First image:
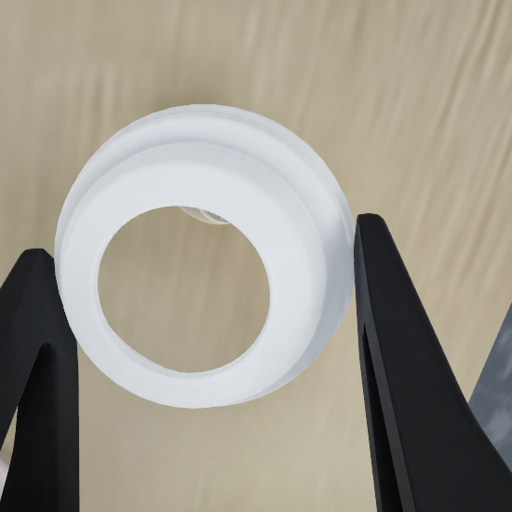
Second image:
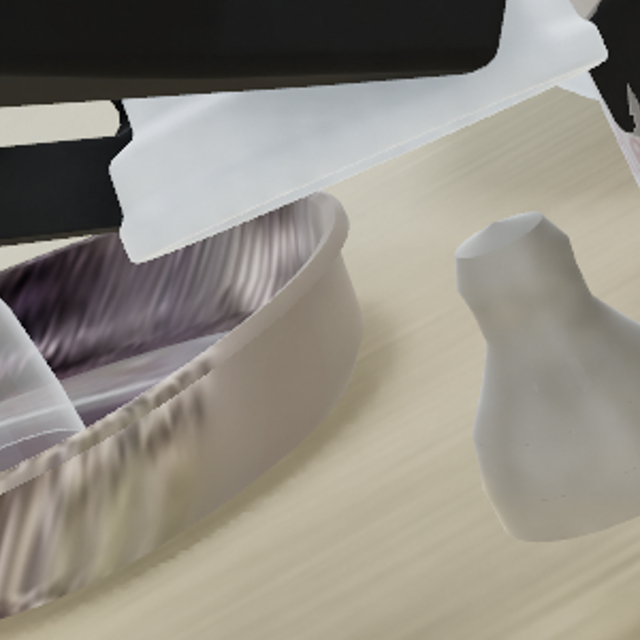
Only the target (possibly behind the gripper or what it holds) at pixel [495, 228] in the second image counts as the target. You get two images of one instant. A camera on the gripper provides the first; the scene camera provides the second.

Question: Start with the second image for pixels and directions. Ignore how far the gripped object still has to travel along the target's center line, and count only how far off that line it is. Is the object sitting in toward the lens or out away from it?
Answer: out
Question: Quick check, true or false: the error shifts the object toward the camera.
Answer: False
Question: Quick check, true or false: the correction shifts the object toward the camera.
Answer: True
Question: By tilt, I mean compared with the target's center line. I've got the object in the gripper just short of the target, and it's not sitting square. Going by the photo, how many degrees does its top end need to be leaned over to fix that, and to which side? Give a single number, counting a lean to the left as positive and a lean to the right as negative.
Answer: 2.4°
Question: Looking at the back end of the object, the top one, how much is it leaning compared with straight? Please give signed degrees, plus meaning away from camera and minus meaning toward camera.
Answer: +13.4°
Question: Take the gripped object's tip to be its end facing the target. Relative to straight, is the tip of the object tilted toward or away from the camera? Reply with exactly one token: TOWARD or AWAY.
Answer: TOWARD
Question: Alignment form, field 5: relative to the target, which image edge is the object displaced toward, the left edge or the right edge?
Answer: Left edge
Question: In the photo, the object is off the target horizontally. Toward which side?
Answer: The left side
